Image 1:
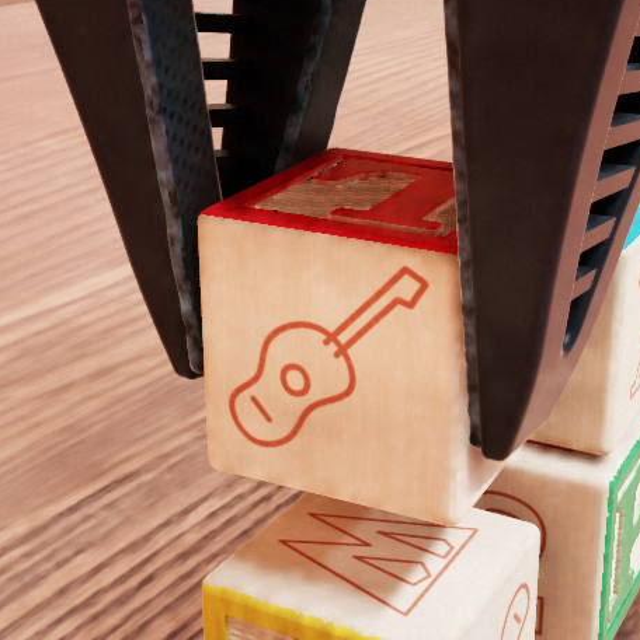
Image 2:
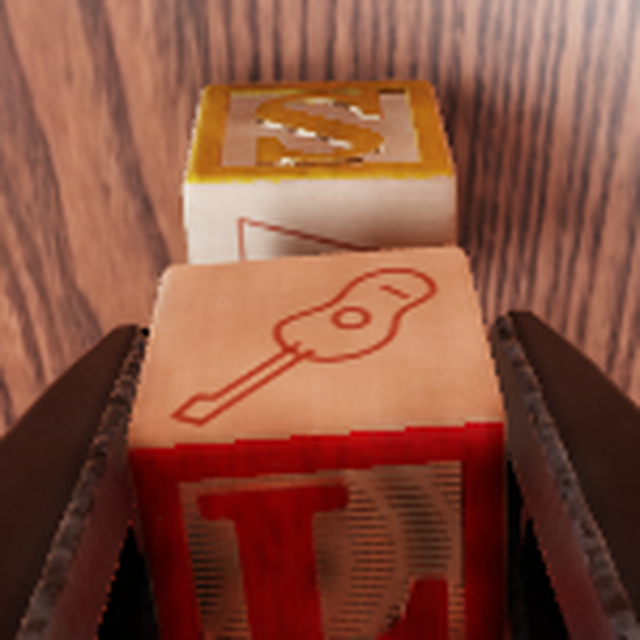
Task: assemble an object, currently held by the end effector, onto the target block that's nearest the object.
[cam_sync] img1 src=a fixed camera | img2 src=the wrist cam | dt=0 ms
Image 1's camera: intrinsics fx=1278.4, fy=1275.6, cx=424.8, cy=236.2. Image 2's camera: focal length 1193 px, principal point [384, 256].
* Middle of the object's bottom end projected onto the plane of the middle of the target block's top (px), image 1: [385, 542]
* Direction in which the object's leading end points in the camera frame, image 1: [-0.01, 0.95, 0.32]
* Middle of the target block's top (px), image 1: [377, 548]
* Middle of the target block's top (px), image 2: [324, 297]
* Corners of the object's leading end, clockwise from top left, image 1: [203, 471], [331, 367], [552, 412], [457, 534]
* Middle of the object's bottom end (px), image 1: [386, 440]
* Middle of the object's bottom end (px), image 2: [324, 376]
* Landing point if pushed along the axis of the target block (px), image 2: [322, 309]
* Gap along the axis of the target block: 13.2 mm
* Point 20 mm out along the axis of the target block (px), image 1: [379, 391]
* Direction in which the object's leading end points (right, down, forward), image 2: [-0.06, -0.47, 0.88]
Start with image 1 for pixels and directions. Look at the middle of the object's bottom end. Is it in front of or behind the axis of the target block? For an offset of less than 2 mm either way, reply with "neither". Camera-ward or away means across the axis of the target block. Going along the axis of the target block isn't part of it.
neither
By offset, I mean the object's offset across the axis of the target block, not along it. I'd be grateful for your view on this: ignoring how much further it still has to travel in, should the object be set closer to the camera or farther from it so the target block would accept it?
closer
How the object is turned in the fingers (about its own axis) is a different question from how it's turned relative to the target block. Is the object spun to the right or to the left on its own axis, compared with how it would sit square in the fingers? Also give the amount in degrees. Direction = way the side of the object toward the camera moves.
Right, 2°
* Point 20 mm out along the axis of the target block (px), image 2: [326, 402]
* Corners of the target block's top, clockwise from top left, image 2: [179, 181], [459, 174], [452, 400], [201, 409]
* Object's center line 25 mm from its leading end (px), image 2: [328, 540]
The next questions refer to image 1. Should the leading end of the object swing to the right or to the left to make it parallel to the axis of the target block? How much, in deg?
Left, 1°
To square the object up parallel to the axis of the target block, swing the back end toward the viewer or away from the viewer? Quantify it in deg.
Away, 1°
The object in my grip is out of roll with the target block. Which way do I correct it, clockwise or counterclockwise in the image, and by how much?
Clockwise, by 3°.
